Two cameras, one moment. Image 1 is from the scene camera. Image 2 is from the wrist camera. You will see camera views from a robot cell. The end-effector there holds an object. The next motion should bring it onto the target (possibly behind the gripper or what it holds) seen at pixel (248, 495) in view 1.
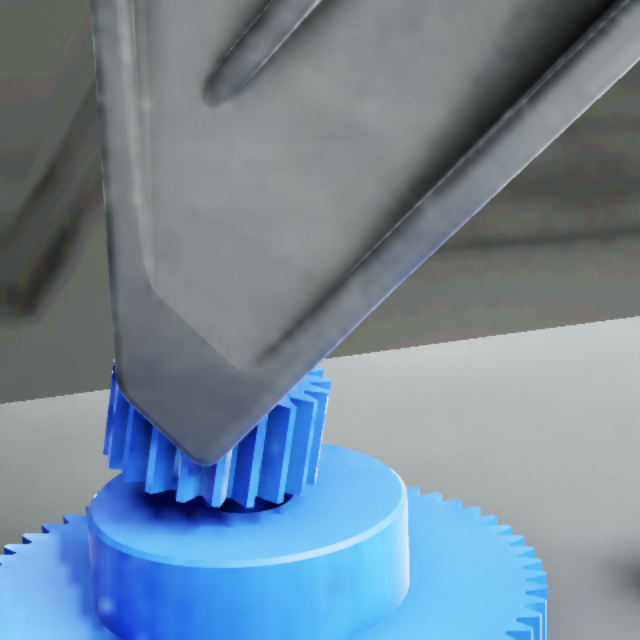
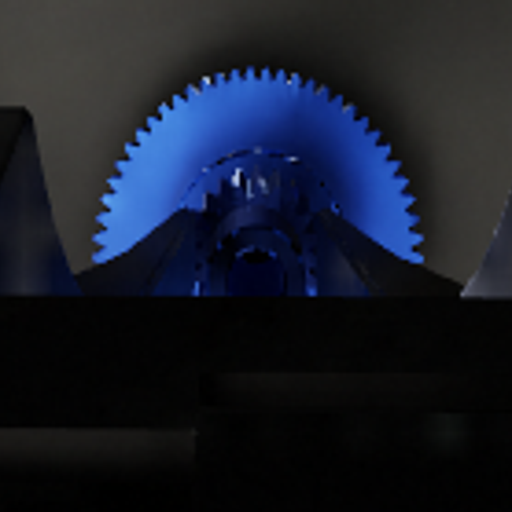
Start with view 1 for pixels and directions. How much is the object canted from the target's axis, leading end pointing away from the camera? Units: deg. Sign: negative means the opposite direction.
2
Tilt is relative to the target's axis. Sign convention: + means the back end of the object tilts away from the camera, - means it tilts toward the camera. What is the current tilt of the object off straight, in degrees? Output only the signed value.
-2
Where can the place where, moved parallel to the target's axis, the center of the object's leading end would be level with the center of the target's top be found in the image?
(213, 496)
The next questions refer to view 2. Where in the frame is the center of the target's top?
(258, 257)
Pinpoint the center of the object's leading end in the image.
(254, 236)
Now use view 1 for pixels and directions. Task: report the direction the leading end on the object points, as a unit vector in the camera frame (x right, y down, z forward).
[-0.16, 0.96, 0.23]
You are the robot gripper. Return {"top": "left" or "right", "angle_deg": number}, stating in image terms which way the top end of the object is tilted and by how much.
{"top": "right", "angle_deg": 10}
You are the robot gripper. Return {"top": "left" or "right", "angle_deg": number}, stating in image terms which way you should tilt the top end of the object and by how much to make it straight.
{"top": "left", "angle_deg": 10}
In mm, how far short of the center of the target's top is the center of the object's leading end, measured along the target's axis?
3.9 mm
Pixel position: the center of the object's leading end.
(211, 462)
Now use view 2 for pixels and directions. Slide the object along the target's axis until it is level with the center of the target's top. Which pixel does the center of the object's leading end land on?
(254, 233)
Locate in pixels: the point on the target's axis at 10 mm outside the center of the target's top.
(258, 267)
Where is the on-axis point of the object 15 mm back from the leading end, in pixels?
(255, 269)
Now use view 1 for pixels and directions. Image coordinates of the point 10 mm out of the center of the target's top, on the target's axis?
(243, 405)
